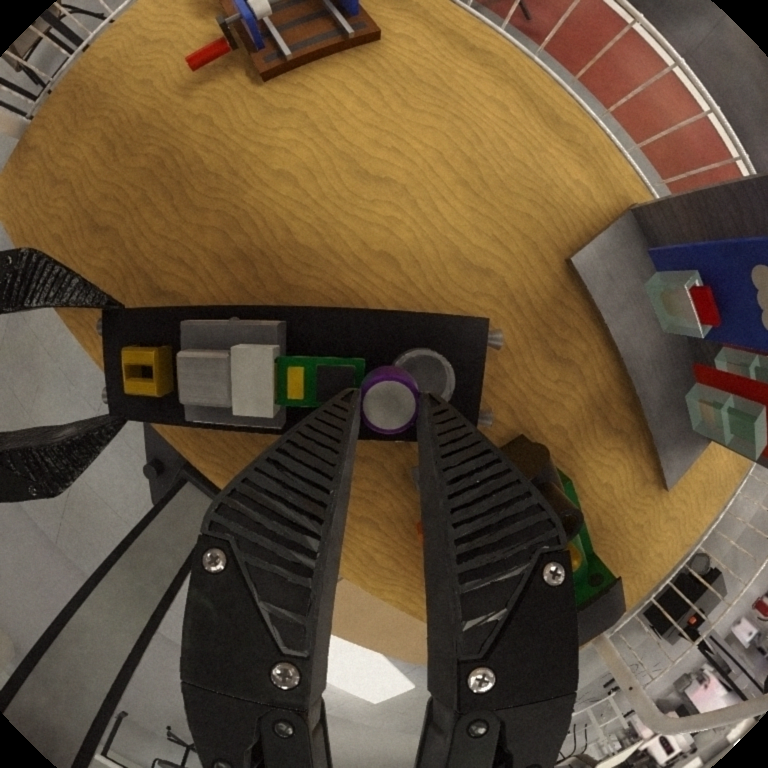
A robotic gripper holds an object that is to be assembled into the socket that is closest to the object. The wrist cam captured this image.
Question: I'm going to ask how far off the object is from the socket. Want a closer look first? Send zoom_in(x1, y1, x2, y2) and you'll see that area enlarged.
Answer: zoom_in(290, 290, 490, 490)
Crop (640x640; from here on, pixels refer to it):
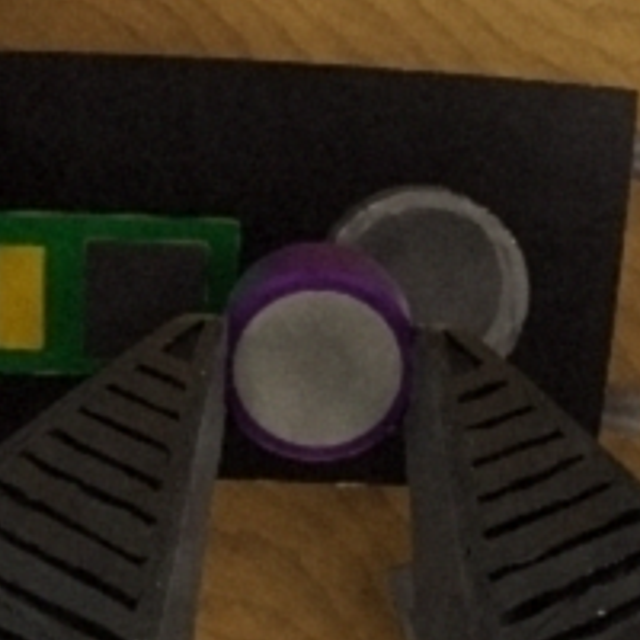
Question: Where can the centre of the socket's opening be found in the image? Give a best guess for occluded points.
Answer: (424, 298)
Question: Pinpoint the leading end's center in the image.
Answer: (316, 331)
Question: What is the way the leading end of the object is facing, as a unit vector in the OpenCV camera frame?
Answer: [0.01, -0.31, 0.95]
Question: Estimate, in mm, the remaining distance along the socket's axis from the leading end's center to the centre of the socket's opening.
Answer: 11.5 mm
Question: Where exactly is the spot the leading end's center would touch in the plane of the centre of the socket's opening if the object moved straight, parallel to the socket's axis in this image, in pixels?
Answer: (309, 304)
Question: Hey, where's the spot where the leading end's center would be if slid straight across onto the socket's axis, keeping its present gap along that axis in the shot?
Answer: (443, 324)
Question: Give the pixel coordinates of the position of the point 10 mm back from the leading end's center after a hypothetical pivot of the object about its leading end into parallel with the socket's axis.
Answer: (324, 359)
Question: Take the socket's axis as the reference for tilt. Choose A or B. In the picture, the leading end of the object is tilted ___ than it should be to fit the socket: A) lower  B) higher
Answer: B
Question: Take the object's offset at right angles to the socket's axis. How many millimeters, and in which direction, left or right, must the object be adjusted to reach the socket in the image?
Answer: 12.2 mm, right
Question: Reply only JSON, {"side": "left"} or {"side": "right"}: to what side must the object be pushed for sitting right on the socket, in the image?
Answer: {"side": "right"}
